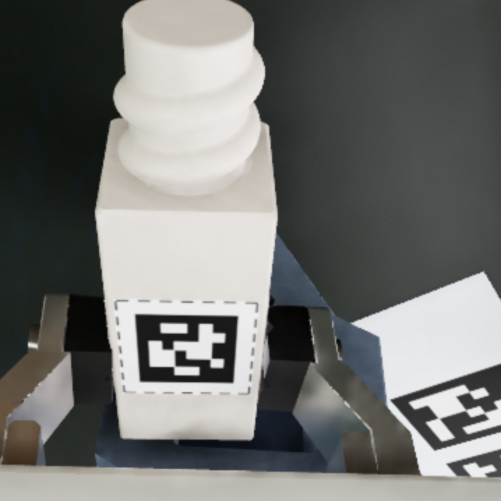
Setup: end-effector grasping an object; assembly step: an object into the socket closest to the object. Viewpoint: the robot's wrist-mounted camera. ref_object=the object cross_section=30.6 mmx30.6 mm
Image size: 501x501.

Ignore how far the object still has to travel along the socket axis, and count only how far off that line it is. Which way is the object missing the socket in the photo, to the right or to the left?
It's missing it to the left.
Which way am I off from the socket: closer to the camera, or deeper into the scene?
Closer to the camera.
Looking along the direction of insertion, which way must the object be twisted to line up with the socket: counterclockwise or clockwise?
clockwise
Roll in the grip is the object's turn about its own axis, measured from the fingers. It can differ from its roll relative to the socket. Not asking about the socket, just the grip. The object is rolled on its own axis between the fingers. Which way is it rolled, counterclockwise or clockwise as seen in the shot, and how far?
Clockwise, 2°
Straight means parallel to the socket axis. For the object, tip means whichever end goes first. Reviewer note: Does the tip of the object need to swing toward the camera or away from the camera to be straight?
The tip needs to swing 4° away from the camera.
